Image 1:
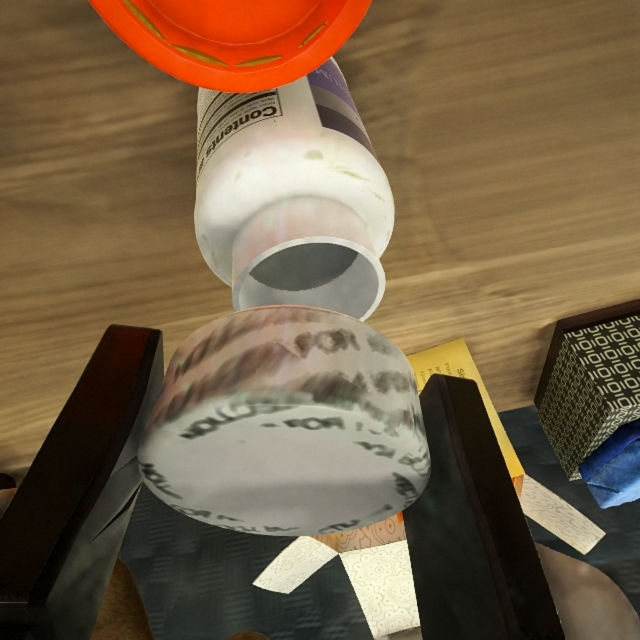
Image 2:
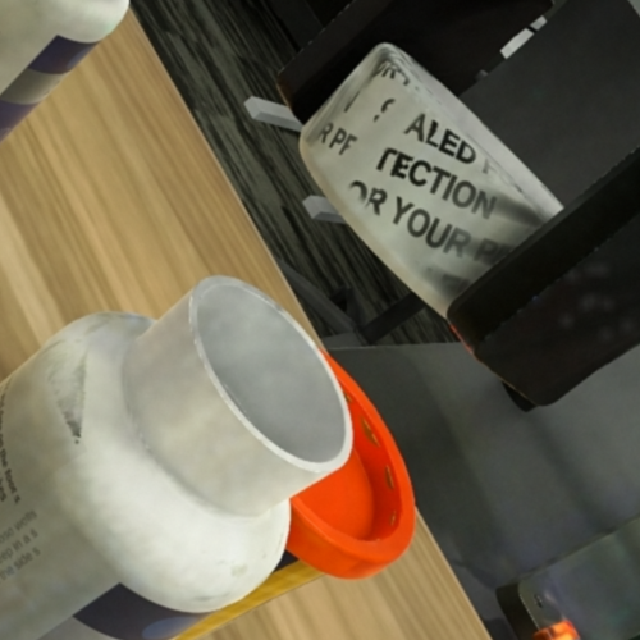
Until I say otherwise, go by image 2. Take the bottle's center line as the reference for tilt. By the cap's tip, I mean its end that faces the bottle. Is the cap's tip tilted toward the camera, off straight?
Yes.

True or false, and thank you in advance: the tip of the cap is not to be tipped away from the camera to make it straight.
False

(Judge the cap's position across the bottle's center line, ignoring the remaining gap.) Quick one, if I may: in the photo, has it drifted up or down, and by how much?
Up, 3.6 mm

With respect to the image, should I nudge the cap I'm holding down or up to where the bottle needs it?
down

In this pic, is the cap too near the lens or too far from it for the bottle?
Too far

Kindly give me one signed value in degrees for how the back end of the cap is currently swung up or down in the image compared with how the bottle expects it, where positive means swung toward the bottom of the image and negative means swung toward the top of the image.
-7°

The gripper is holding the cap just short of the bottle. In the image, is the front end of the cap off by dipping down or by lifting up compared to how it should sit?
down
